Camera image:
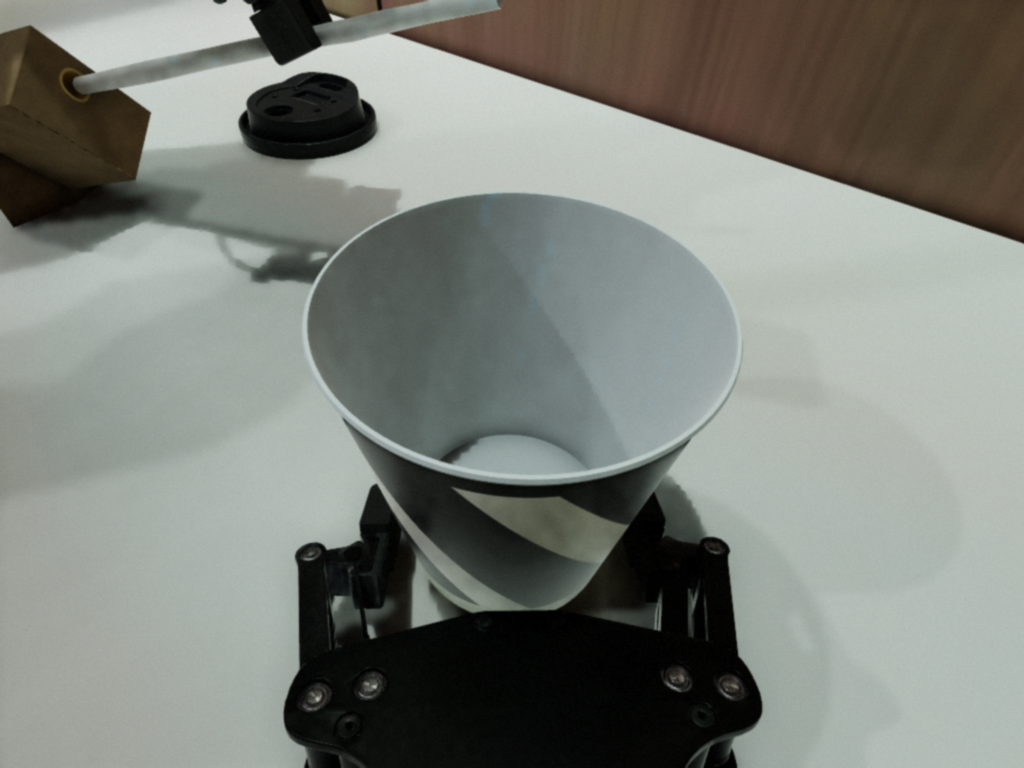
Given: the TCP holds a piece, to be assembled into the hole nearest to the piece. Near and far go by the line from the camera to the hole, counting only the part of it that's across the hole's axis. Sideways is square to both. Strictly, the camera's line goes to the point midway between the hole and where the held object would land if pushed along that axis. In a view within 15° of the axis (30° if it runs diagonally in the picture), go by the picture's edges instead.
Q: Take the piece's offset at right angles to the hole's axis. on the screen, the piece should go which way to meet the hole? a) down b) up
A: b
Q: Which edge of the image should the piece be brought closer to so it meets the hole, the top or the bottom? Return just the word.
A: top
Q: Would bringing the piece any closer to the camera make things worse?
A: No
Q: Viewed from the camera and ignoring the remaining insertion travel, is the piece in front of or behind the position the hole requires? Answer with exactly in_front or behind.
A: behind
